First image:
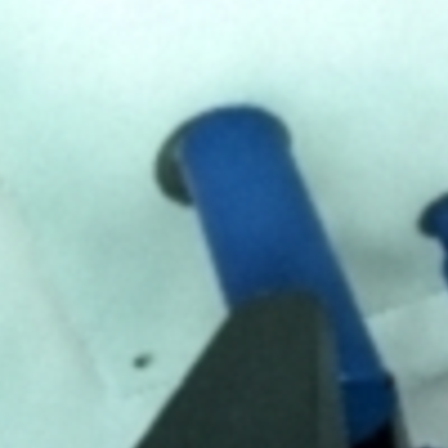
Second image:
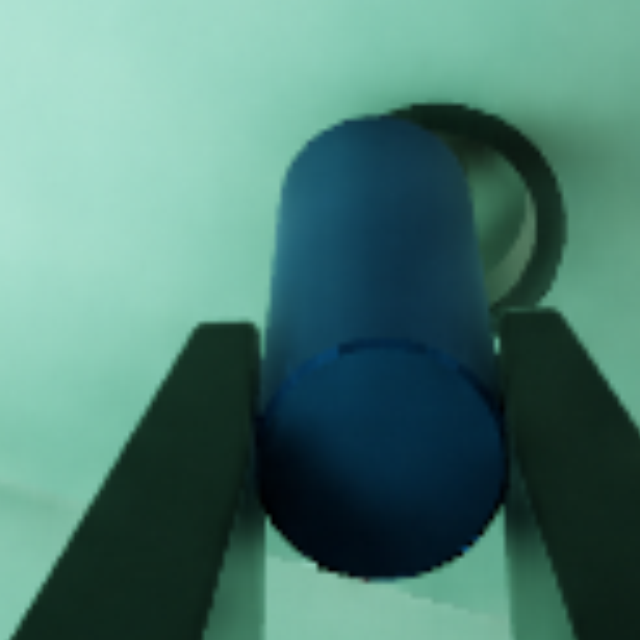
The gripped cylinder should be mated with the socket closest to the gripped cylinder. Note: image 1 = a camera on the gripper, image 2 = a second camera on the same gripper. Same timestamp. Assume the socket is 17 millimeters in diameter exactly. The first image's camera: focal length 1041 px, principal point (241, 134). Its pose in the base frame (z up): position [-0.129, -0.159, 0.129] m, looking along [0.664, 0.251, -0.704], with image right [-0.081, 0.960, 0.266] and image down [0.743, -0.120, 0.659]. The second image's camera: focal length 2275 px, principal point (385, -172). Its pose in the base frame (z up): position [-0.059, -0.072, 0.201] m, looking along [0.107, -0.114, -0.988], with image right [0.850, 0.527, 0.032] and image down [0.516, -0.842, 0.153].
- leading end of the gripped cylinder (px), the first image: (230, 144)
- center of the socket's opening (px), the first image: (223, 159)
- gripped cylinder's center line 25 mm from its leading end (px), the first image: (276, 267)
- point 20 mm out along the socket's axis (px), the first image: (259, 253)
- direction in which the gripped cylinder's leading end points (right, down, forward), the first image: [-0.25, -0.65, 0.72]
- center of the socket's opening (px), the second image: (435, 229)
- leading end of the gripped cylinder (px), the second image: (375, 207)
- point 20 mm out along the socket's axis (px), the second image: (449, 315)
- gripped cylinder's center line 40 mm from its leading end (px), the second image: (380, 403)
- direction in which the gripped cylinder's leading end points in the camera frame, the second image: [-0.01, -0.16, 0.99]
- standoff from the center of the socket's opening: 0.31 cm
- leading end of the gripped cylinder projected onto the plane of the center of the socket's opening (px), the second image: (374, 195)
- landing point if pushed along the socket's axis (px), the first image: (225, 130)
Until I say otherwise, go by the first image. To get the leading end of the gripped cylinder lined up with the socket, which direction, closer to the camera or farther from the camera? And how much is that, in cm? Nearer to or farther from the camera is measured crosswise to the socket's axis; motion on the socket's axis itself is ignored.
farther, 0.58 cm
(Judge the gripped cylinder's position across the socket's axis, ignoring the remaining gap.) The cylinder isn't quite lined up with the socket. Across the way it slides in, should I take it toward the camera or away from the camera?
away
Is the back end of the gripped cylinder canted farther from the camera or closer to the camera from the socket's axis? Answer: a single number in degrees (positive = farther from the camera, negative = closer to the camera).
-1
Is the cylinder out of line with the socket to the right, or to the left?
right
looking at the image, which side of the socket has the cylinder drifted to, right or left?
right
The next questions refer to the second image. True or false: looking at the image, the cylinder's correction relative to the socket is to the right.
True
